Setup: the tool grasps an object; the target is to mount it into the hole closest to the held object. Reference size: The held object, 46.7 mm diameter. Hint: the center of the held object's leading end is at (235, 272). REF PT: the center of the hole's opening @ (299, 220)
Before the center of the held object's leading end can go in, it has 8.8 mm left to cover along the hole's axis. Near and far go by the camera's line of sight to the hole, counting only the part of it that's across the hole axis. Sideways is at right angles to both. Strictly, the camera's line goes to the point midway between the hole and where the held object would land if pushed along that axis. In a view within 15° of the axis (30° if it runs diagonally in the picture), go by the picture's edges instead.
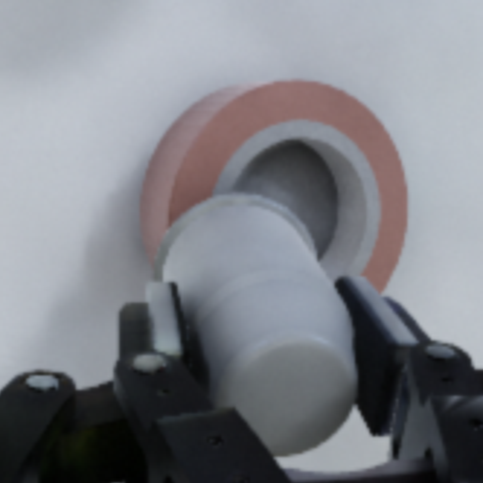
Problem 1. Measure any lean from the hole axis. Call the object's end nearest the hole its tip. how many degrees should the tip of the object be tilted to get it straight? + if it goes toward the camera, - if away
+11°

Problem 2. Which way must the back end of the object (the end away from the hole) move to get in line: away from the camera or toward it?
Away from the camera

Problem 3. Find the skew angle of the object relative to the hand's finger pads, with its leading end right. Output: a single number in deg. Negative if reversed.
0

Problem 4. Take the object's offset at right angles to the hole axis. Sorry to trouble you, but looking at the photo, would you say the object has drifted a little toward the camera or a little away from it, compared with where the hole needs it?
toward

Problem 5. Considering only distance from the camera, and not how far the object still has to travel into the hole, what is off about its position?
It is too close to the camera

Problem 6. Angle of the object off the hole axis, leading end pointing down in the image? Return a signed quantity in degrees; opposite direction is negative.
-12

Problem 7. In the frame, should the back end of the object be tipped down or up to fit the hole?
up

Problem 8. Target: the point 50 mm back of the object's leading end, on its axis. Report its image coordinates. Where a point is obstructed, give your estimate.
(269, 352)

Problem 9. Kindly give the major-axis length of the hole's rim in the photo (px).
164 px

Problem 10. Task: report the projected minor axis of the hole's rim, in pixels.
140 px

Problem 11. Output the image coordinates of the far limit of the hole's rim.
(360, 247)

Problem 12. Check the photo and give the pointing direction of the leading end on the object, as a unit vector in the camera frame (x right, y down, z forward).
[0.03, -0.29, 0.96]

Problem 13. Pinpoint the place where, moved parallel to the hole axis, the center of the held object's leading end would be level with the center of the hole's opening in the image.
(223, 265)
